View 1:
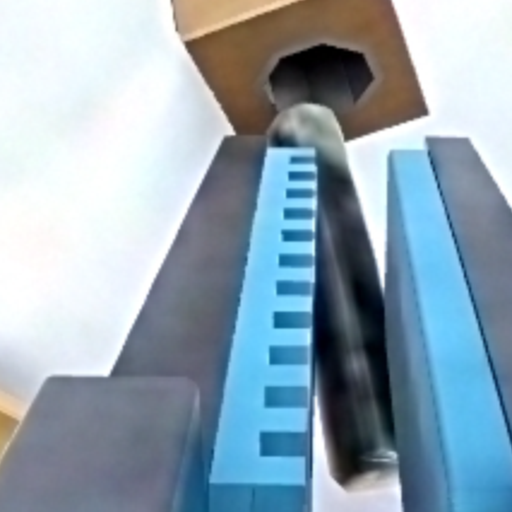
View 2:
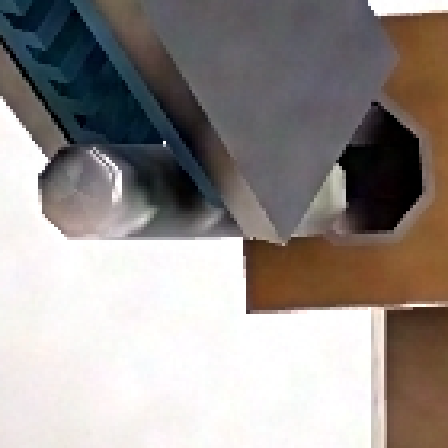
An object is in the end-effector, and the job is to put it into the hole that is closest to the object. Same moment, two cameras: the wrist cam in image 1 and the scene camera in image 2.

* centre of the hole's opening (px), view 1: (319, 81)
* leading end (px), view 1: (301, 121)
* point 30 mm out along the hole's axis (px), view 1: (388, 349)
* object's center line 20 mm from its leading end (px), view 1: (338, 295)
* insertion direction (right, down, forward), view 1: [-0.17, -0.86, 0.48]
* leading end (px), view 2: (310, 191)
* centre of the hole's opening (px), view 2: (358, 168)
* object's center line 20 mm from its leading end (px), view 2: (189, 191)
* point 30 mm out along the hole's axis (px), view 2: (184, 167)
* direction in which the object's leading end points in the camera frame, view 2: [0.40, -0.01, 0.91]
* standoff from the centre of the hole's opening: 2.7 mm
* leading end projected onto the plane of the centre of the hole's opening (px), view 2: (325, 191)
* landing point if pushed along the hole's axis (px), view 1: (296, 100)

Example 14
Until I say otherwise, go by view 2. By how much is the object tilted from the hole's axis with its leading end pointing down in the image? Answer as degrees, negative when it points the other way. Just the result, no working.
0

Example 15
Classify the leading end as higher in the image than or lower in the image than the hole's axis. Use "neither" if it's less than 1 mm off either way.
lower

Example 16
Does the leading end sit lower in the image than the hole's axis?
yes

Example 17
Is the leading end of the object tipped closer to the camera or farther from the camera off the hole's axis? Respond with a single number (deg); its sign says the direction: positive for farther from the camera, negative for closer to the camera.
-1
